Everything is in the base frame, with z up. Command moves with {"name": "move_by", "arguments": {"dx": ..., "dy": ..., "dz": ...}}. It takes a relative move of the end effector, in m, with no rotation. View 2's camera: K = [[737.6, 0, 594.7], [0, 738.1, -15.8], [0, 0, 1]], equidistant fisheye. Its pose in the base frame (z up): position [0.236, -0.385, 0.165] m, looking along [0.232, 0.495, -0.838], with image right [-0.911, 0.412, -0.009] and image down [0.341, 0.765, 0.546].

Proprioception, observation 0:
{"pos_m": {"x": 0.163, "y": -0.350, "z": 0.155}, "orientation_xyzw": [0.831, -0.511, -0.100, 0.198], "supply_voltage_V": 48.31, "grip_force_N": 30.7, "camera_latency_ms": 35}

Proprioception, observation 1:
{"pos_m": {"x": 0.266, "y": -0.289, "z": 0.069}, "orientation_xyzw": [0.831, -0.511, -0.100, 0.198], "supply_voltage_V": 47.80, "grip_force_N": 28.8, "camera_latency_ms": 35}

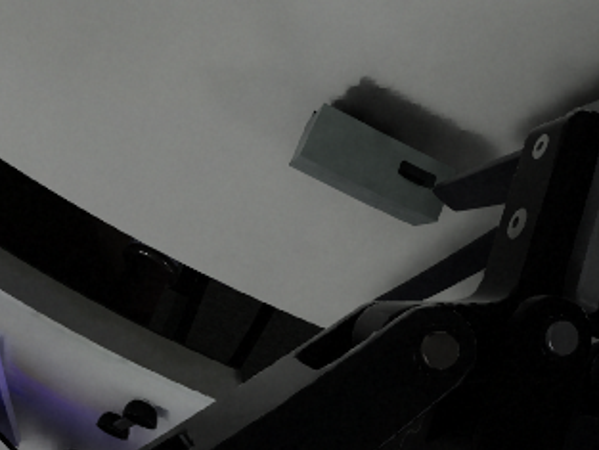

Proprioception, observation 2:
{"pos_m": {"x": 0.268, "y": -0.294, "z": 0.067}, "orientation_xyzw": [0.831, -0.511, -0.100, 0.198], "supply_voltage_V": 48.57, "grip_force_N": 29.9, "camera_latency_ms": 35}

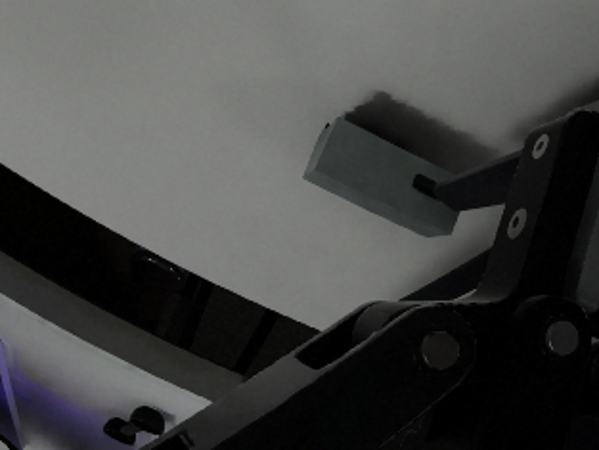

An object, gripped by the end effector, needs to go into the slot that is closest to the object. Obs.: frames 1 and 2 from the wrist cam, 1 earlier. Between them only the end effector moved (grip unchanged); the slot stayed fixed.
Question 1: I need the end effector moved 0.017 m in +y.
{"name": "move_by", "arguments": {"dx": 0.000, "dy": 0.017, "dz": 0.000}}
